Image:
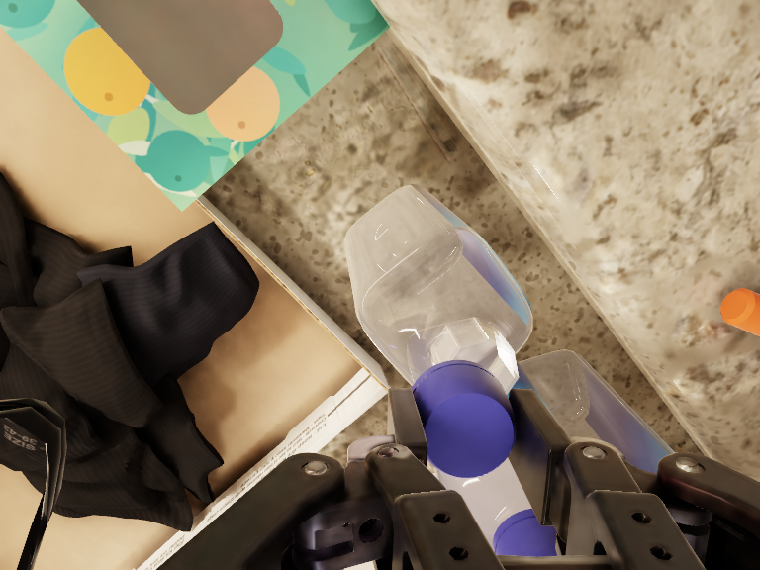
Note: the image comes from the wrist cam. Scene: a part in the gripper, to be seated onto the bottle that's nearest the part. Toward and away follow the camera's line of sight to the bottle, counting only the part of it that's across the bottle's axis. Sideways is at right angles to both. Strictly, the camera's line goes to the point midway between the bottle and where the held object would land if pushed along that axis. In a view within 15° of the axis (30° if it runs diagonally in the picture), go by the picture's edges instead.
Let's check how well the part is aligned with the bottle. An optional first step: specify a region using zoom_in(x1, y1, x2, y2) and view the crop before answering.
zoom_in(310, 290, 530, 510)
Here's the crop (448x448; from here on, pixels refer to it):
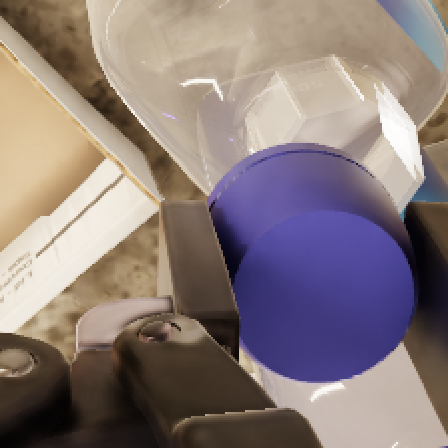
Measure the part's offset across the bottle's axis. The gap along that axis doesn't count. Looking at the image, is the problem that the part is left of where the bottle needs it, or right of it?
It's left of it.
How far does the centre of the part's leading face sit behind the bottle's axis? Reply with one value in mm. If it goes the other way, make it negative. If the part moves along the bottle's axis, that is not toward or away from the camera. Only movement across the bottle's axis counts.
+3.2
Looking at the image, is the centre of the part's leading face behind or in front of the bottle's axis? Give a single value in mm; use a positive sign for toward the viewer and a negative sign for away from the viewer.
-3.2
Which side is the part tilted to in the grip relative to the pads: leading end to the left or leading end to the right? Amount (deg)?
0°
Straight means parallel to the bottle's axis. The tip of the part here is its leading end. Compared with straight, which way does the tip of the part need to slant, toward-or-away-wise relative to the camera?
Toward the camera
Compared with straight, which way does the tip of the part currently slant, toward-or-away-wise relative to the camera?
Away from the camera
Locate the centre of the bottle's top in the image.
[346, 172]
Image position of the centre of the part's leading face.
[296, 238]
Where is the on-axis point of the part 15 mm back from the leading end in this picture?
[314, 278]
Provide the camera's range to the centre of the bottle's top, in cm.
18.4 cm
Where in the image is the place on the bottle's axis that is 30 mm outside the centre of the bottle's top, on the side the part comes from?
[407, 278]
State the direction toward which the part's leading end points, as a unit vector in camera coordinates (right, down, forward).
[-0.04, -0.16, 0.99]
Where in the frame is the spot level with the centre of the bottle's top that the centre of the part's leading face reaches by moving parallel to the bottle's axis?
[288, 220]
